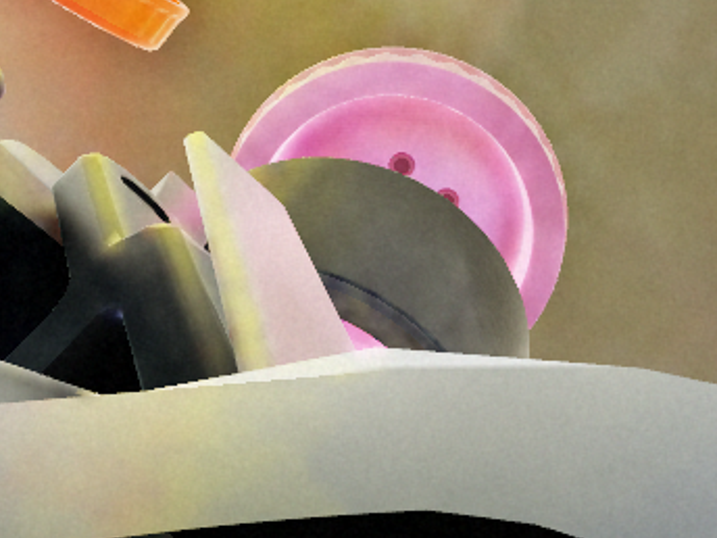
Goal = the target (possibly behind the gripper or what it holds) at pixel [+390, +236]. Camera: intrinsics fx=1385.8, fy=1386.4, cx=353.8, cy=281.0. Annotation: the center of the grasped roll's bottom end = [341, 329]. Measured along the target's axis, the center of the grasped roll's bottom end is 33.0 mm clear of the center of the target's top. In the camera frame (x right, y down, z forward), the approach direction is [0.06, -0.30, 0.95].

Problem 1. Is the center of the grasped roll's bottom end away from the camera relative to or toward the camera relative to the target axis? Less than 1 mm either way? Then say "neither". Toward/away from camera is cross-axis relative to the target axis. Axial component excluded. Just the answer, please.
away

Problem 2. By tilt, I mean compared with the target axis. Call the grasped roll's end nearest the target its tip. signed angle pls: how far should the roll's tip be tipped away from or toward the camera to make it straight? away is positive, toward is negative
+12°

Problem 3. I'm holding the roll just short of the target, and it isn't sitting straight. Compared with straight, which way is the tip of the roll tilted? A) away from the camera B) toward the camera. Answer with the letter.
B

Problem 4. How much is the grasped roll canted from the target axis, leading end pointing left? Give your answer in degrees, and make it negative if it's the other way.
-9

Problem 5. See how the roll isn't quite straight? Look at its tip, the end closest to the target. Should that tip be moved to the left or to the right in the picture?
Left
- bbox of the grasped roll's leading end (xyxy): [163, 155, 530, 483]
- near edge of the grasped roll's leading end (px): [360, 157]
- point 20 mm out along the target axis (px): [385, 279]
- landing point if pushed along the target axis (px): [356, 251]
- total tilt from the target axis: 15°
